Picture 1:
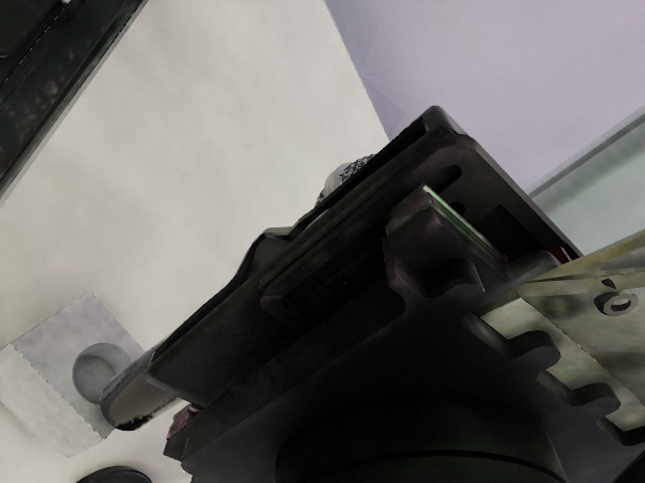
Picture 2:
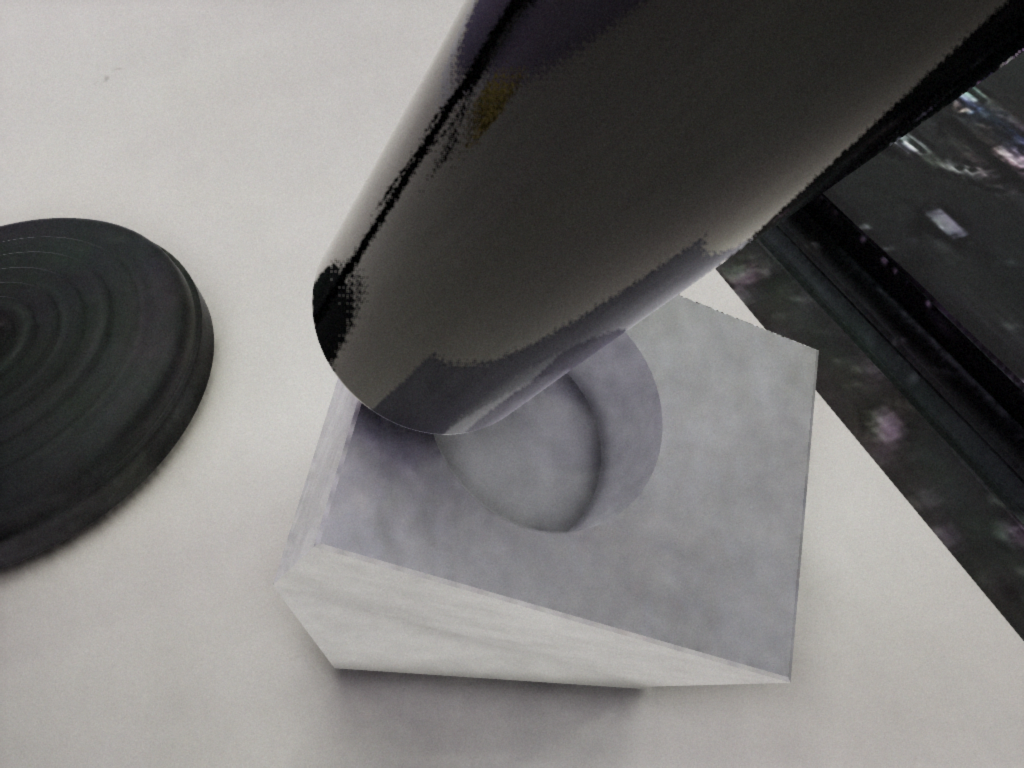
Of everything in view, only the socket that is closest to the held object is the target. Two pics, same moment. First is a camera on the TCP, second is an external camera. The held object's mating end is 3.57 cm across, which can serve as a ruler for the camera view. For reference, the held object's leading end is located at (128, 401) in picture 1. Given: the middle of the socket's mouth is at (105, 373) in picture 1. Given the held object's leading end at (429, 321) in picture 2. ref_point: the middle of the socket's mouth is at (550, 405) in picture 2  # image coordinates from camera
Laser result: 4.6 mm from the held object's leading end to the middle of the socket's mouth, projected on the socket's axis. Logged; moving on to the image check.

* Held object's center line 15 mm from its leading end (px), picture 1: (139, 394)
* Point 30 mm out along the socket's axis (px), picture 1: (129, 356)
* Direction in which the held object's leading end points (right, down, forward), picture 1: [-0.67, 0.50, 0.55]
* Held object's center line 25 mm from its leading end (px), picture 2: (499, 244)
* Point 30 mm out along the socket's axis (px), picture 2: (642, 337)
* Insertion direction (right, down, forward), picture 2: [-0.35, 0.31, 0.89]
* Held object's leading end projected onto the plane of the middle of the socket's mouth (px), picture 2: (421, 332)
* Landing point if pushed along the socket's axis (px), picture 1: (124, 403)
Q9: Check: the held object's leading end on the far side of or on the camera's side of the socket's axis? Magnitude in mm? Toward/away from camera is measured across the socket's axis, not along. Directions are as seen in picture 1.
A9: 1 mm to the far side
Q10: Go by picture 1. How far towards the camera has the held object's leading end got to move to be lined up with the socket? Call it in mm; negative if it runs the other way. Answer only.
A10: 1
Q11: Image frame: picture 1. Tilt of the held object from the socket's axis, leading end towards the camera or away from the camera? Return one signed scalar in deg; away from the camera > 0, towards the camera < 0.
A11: 3.1
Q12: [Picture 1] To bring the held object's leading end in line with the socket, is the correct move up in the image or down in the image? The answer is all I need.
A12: Up
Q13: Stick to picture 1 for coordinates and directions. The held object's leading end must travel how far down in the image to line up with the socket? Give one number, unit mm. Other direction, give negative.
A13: -23
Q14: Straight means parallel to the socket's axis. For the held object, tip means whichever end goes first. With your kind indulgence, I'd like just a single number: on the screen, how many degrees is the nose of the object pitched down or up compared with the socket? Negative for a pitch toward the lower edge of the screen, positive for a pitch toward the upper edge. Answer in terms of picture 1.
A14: -3.2°
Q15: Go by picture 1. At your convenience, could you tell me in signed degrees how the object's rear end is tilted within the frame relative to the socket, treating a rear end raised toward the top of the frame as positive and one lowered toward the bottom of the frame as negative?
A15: +3.2°
